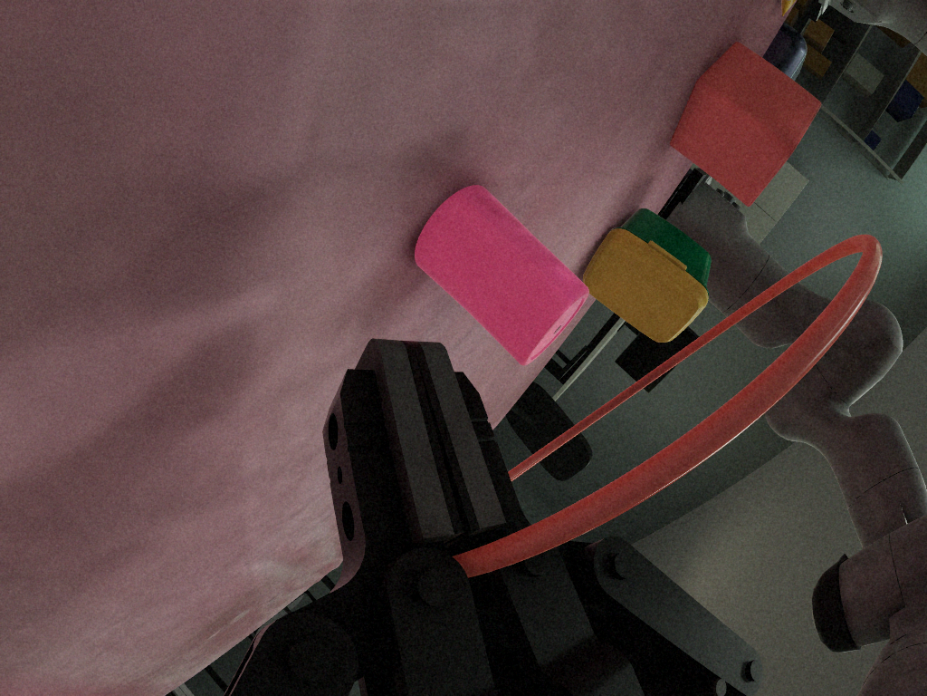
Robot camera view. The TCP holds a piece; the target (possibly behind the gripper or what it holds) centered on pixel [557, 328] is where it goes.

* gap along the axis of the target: 28.8 mm
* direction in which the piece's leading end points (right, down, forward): [-0.53, -0.82, 0.22]
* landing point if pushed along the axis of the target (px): [557, 328]

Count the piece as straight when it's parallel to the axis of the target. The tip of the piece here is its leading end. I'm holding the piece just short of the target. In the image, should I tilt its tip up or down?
Down

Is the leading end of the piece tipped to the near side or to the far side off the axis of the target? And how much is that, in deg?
far side, 1°

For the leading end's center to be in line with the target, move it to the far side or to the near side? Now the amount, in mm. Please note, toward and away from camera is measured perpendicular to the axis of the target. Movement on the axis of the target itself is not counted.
Hard to tell from this view: somewhere between 4.0 mm to the near side and 7.0 mm to the far side. A closer look or another angle would help.
